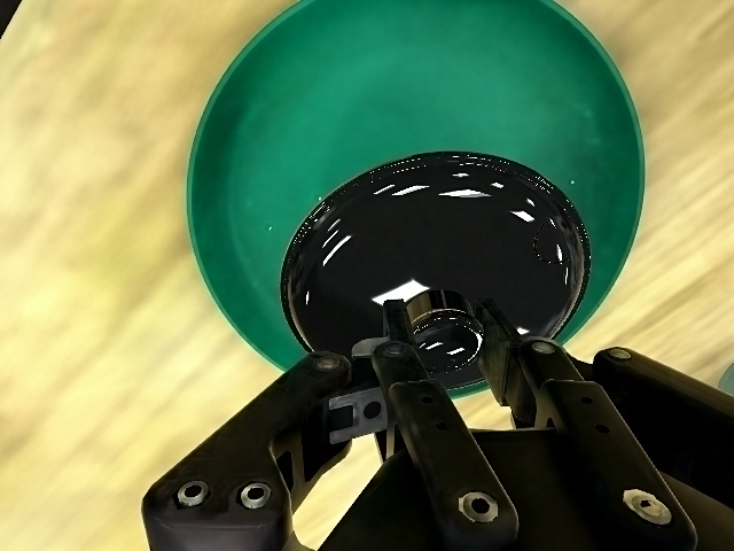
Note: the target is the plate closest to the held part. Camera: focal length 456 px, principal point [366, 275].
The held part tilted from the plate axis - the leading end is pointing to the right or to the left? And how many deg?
right, 4 degrees

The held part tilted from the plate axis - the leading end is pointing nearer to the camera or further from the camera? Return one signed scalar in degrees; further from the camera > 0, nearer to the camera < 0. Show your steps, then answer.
Leading end at [433, 295]
20 mm back along its center line: [441, 331]
If it were straight, that would be at [442, 322]
The difference has a component of 8.5 px further from the camera
At about 2.28 px/mm, that's 8.5 / 2.28 = 3.7 mm
Its back end leans asin(3.7 / 20) = 11° that way, so its leading end points nearer to the camera
So: -11

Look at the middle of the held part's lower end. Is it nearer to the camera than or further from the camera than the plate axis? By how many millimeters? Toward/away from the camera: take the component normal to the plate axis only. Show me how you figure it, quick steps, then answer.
Leading end at [433, 295], plate at [417, 234]
Gap along the axis ≈ 15.9 mm
Pushed straight in, it lands at [427, 277]
Its miss has a component of 43.7 px further from the camera
Scale that way ≈ 2.13 px/mm
Offset = 43.7 / 2.13 = 20.5 mm
So: further, 20.5 mm

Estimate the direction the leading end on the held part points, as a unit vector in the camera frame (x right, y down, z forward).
[-0.03, -0.62, 0.78]

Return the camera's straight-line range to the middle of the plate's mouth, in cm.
18.9 cm
